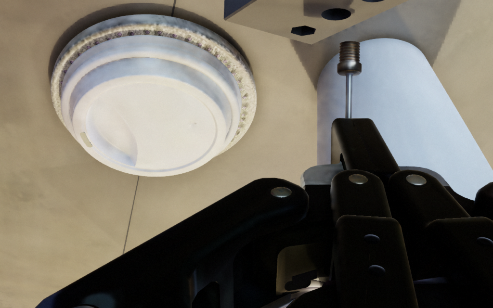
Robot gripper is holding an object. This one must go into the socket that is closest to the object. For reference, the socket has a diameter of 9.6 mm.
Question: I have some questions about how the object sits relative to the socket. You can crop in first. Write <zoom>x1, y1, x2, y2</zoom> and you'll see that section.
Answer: <zoom>260, 0, 450, 190</zoom>
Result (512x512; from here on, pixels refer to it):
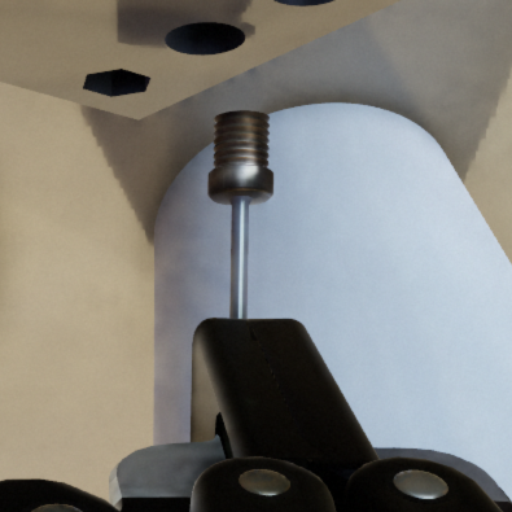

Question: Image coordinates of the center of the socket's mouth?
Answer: [204, 39]

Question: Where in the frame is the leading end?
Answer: [241, 119]

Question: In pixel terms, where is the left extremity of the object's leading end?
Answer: [213, 119]

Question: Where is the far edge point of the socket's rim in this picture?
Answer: [205, 55]

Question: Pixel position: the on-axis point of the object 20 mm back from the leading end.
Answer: [238, 286]

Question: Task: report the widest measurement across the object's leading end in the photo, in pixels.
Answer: 56 px

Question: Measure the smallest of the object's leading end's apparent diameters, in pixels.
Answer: 17 px

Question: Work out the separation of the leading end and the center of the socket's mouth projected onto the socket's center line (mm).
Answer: 10.8 mm

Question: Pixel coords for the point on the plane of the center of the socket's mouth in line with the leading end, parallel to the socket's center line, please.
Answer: [242, 32]

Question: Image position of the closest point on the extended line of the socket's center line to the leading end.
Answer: [204, 124]

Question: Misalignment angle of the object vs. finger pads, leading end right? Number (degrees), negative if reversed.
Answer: +1

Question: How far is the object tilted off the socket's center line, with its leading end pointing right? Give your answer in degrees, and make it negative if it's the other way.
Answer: +1

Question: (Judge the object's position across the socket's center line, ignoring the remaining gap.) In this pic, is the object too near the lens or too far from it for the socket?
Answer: Too near

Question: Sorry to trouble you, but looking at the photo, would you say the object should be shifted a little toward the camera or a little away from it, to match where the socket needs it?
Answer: away

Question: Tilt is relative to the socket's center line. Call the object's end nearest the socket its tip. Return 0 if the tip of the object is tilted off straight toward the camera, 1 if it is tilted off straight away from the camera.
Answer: 0

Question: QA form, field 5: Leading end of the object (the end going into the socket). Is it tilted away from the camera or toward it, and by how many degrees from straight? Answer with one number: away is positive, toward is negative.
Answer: -3°
